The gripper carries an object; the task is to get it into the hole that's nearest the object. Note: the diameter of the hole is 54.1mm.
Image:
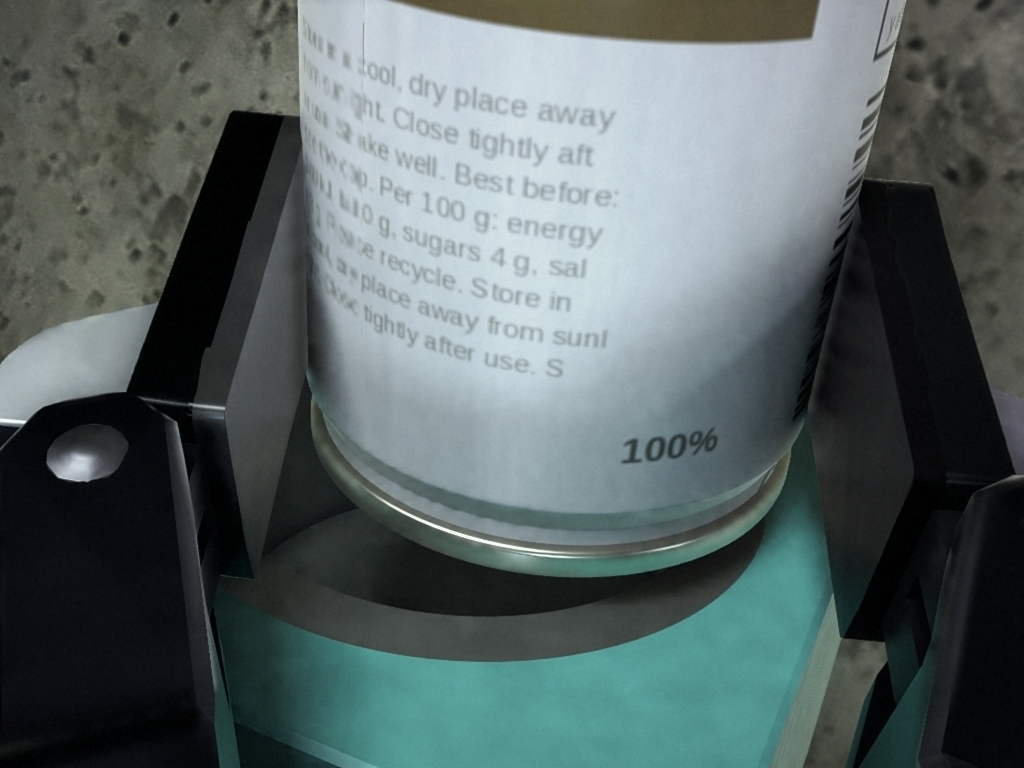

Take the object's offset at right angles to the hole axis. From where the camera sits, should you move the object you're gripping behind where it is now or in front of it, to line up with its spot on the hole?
Behind

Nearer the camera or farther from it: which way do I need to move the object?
Farther from it.

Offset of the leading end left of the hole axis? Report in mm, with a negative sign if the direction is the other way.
-8.7

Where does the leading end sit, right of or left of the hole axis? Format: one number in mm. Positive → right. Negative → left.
8.7

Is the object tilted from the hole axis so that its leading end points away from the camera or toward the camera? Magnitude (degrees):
away, 4 degrees

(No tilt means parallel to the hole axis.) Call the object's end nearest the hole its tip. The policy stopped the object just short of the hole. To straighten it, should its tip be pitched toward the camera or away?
Its tip should be pitched toward the camera.
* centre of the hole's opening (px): [467, 460]
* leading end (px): [549, 423]
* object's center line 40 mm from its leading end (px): [589, 57]
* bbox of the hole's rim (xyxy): [219, 351, 710, 616]
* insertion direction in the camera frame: [-0.08, 0.88, 0.47]
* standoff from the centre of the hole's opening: 6.2 mm
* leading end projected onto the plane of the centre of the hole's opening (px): [544, 471]
